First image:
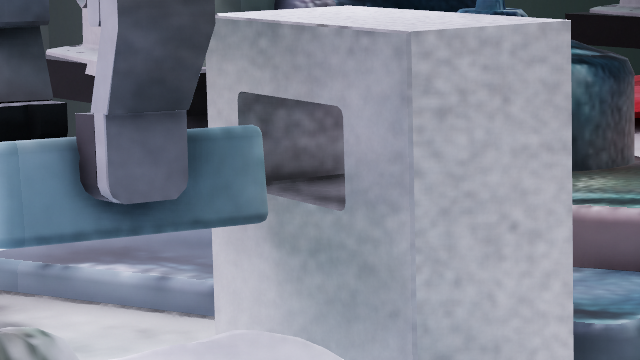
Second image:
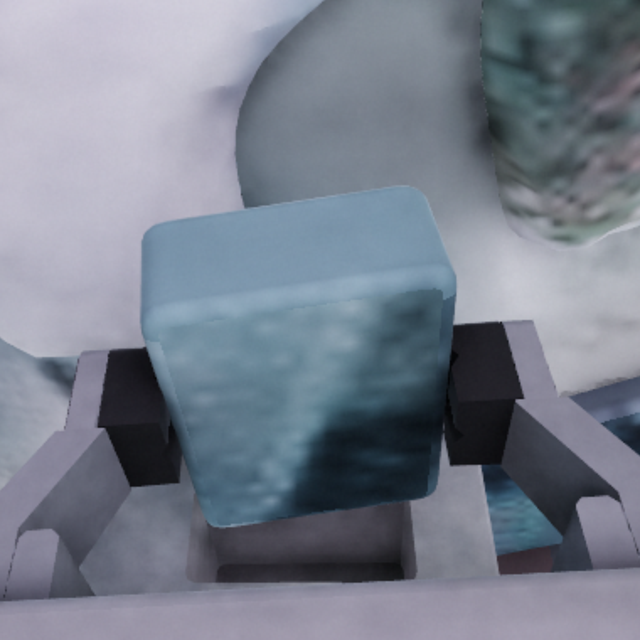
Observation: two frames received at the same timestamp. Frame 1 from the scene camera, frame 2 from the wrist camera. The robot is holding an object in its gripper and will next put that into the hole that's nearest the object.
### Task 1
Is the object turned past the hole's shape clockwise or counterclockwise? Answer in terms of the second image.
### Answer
counterclockwise

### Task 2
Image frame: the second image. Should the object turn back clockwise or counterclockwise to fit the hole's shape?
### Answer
clockwise

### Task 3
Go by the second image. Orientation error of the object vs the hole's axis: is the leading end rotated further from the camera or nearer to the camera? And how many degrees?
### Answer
1° further

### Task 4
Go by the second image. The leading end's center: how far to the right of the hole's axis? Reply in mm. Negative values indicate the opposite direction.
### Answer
4.4

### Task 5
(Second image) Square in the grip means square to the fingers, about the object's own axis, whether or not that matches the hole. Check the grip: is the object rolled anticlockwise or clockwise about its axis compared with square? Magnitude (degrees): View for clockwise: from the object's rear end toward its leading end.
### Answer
5° anticlockwise

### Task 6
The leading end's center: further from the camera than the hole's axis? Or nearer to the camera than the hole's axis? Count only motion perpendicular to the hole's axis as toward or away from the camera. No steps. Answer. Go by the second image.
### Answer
further

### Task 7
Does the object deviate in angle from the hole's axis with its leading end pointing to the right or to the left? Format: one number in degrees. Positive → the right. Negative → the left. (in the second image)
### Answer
1

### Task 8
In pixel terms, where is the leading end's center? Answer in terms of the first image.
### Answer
(221, 175)

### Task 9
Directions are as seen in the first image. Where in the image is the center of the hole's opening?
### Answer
(289, 149)

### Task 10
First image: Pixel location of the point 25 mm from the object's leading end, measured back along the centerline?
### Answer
(120, 184)

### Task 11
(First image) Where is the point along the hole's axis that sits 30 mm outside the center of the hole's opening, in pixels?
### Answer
(169, 161)

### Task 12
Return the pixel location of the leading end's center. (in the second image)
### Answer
(315, 471)

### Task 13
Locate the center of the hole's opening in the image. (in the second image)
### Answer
(300, 531)

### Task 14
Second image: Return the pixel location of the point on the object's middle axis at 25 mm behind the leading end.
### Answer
(305, 397)

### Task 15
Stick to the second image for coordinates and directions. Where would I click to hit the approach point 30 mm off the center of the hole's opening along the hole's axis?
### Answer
(290, 450)

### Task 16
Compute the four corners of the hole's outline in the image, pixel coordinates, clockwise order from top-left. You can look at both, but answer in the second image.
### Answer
(195, 486), (408, 482), (418, 581), (183, 583)

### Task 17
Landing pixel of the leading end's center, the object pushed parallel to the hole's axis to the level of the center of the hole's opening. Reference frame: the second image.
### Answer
(318, 510)

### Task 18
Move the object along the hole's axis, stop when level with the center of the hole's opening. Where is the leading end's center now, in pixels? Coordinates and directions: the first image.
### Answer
(281, 168)

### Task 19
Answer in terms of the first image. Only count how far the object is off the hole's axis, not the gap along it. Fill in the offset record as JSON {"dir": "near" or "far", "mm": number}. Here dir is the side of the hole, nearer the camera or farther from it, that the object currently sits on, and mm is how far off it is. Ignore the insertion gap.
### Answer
{"dir": "far", "mm": 4.7}

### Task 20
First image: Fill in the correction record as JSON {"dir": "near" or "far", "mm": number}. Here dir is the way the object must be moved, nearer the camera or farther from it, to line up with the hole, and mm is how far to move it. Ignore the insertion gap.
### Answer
{"dir": "near", "mm": 4.7}

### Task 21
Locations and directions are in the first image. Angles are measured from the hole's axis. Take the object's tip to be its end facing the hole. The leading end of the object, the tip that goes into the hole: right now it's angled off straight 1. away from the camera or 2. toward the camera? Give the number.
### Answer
1
